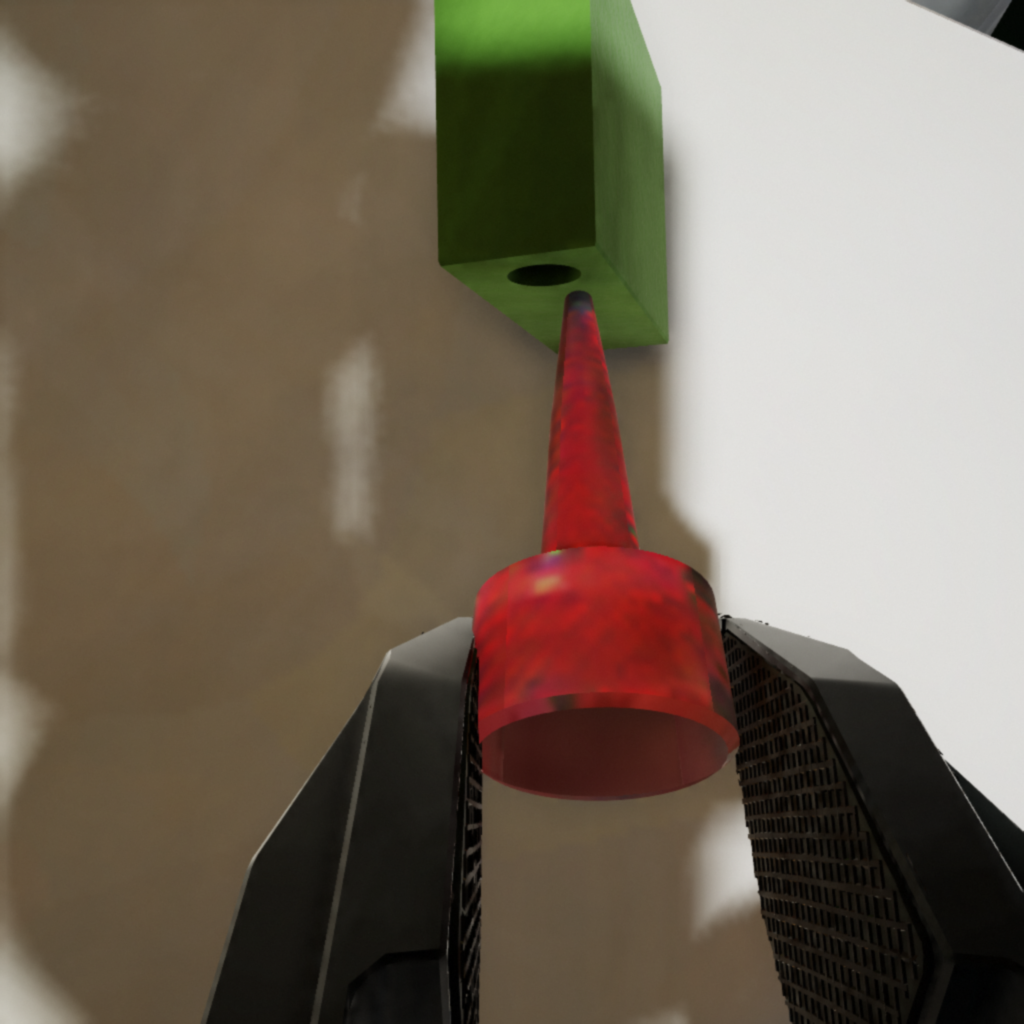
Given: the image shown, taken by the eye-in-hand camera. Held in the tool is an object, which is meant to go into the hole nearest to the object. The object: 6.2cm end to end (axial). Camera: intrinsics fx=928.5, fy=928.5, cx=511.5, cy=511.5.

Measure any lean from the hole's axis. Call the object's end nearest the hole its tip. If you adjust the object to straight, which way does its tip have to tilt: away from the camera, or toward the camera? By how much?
Toward the camera, 30 degrees

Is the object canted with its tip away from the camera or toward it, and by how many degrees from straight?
Tip away from the camera, 30°

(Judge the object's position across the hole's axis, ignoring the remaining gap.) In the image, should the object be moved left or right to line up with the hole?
Left

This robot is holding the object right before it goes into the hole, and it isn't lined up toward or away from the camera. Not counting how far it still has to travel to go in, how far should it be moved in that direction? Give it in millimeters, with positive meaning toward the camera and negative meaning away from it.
+1.8 mm

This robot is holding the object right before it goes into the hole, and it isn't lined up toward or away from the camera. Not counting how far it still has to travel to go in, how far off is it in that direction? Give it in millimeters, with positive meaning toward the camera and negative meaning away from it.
-1.8 mm

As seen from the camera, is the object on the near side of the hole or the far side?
far
